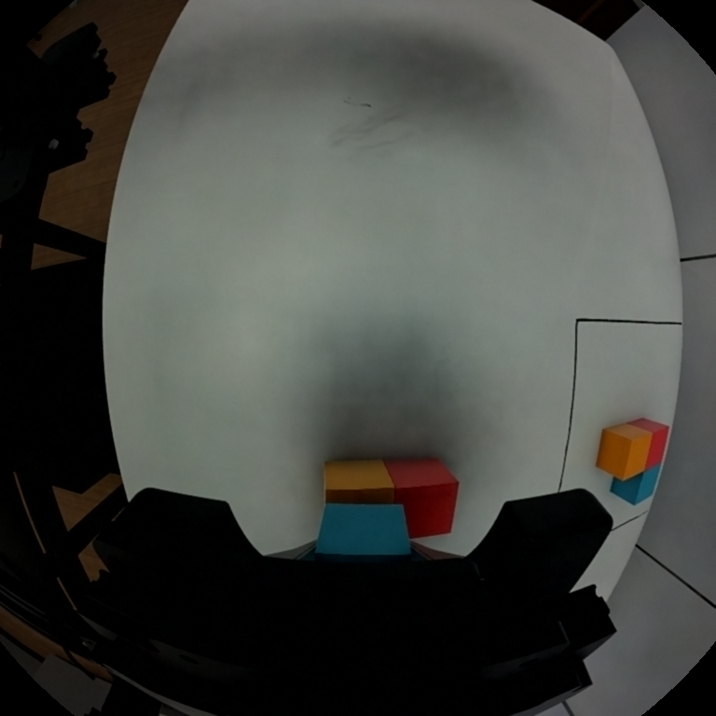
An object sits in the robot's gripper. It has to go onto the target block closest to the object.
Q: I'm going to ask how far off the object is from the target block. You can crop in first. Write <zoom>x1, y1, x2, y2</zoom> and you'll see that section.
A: <zoom>320, 470, 450, 600</zoom>
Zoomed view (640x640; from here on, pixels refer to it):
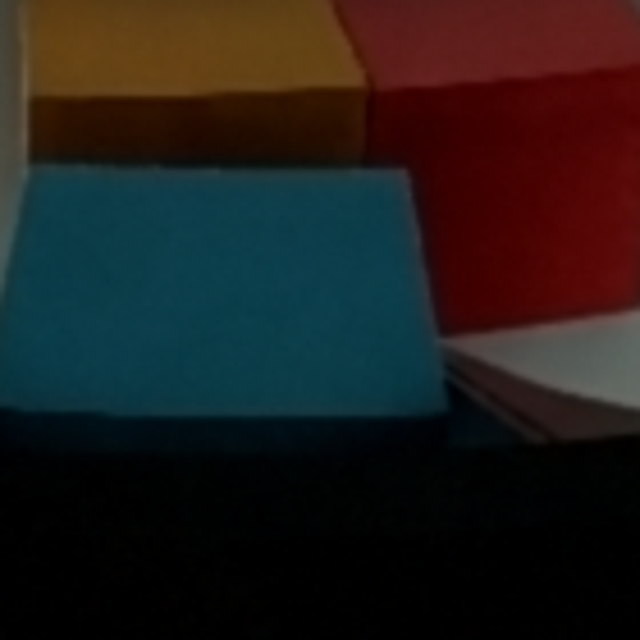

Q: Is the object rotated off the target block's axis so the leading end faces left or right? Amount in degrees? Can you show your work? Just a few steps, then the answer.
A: Leading end at (214, 311)
20 mm back along its center line: (212, 429)
If it were straight, that would be at (241, 425)
The difference has a component of 28.7 px left
At about 10.05 px/mm, that's 28.7 / 10.05 = 2.9 mm
Its back end leans asin(2.9 / 20) = 8° that way, so its leading end points right
=> 8 deg right
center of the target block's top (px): (196, 232)
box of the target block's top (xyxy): [24, 82, 371, 363]
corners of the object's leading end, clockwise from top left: (28, 162), (406, 167), (383, 435), (42, 430)
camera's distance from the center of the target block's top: 19.3 cm

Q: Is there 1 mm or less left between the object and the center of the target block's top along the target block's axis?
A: no
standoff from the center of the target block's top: 16.6 mm
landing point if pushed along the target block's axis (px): (196, 231)
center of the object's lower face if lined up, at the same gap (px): (214, 313)
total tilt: 8 deg
